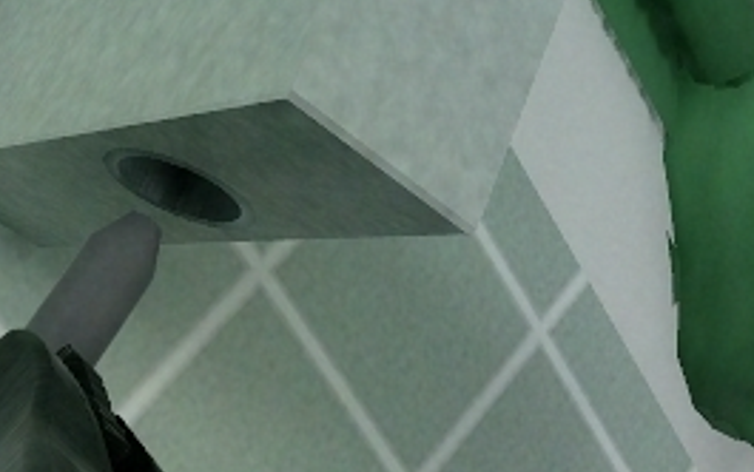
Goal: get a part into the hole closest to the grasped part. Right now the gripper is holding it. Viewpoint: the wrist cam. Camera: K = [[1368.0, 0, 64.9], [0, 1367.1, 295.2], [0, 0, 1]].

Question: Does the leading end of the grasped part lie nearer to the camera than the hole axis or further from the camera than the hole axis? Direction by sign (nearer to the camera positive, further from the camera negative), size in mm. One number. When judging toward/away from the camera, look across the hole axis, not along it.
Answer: -1.7
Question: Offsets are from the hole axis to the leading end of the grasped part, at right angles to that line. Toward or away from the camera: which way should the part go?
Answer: Toward the camera
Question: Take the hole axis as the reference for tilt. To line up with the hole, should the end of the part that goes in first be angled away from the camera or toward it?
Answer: toward
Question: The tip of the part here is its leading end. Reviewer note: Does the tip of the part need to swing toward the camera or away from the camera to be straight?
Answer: The tip needs to swing 11° toward the camera.
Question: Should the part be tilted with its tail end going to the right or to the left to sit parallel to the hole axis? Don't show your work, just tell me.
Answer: Right
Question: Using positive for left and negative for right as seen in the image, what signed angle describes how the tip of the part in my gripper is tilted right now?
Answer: -9°
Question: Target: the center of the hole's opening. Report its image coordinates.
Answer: [178, 190]
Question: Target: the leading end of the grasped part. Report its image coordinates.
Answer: [145, 223]
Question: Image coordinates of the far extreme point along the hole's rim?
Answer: [170, 208]
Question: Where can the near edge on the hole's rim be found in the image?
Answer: [188, 169]
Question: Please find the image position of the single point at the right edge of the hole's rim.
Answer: [240, 216]
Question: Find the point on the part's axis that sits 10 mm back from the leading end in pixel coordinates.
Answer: [94, 296]
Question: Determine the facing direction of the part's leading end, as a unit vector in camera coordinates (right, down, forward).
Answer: [0.53, -0.76, 0.38]
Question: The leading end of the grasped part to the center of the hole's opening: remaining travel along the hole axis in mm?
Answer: 4.2 mm
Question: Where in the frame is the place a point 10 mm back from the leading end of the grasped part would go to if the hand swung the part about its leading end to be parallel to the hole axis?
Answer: [107, 309]
